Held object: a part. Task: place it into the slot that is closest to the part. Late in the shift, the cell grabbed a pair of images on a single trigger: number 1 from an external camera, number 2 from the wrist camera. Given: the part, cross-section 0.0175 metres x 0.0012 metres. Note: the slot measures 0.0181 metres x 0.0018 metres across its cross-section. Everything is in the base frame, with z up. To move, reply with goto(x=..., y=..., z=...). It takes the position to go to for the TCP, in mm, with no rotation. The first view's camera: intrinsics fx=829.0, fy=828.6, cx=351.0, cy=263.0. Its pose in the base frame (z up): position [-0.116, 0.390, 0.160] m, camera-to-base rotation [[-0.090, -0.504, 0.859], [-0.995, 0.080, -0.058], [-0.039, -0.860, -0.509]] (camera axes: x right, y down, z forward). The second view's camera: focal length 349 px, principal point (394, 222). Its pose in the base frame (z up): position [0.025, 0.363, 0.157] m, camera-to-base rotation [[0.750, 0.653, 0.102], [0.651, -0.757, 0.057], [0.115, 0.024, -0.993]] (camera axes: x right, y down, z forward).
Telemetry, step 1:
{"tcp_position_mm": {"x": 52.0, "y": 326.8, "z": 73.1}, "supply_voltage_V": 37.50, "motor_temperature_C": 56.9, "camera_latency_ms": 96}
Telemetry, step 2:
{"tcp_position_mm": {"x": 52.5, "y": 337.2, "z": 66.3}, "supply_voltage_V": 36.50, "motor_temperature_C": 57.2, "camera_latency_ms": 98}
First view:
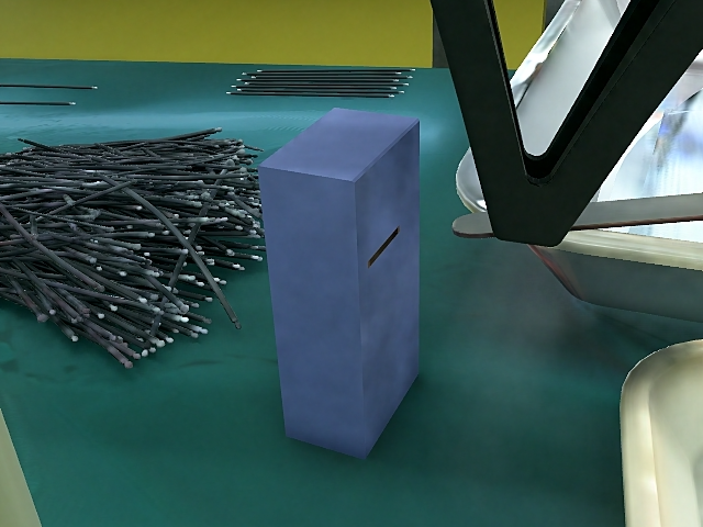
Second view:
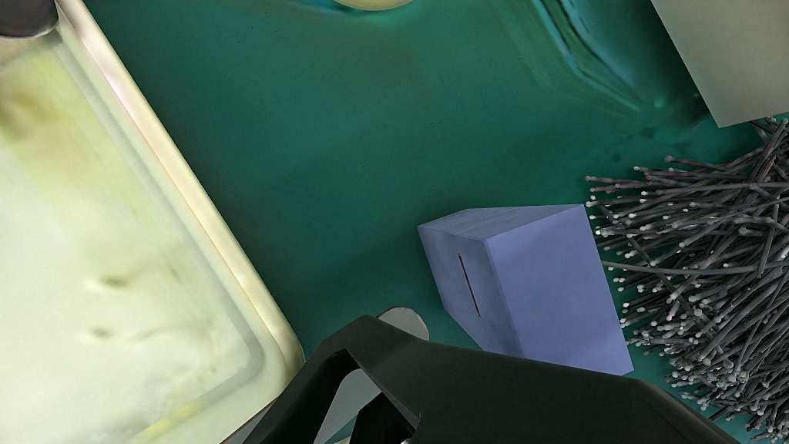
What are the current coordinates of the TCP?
{"x": 52.5, "y": 337.2, "z": 66.3}
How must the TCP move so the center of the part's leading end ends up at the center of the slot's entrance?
goto(x=59.6, y=352.9, z=58.5)
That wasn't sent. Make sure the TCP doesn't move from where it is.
goto(x=52.5, y=337.2, z=66.3)
